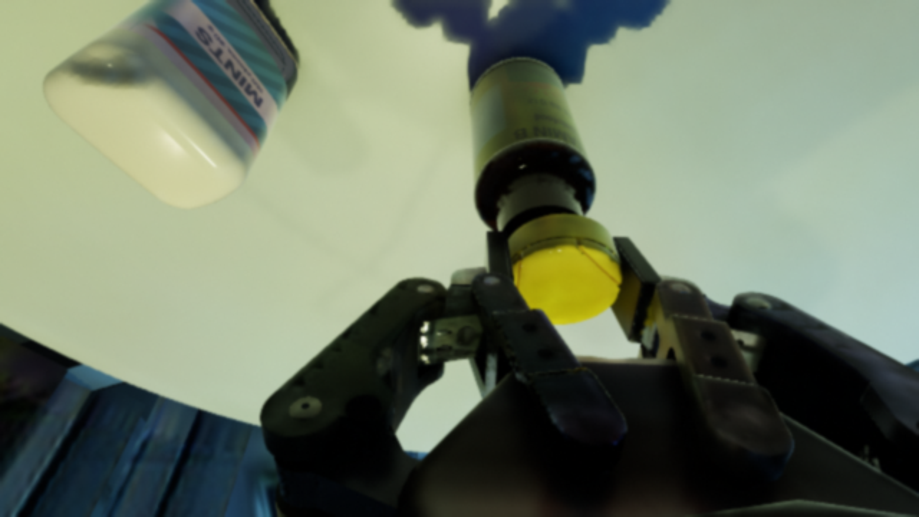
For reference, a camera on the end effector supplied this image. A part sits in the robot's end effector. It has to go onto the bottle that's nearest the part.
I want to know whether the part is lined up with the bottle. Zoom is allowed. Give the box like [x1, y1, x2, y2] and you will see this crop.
[460, 150, 640, 330]
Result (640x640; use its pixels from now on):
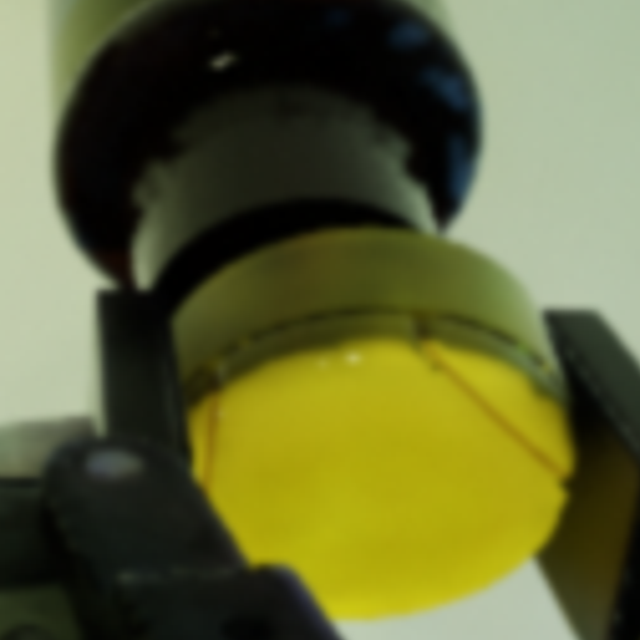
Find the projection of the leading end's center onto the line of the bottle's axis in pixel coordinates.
[305, 366]
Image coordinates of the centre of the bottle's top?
[295, 317]
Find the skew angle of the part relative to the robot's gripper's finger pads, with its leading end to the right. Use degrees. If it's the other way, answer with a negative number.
+1
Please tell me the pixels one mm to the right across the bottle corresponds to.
9.8
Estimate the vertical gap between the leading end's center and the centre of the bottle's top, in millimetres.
7
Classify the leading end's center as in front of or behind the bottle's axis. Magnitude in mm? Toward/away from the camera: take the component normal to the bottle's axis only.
3 mm behind
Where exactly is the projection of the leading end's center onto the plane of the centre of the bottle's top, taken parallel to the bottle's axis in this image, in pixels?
[336, 326]
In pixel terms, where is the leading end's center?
[347, 375]
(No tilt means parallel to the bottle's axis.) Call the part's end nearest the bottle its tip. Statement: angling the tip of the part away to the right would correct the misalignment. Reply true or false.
false
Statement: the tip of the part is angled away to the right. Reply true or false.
true
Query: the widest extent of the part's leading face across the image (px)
397
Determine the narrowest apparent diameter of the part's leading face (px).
269
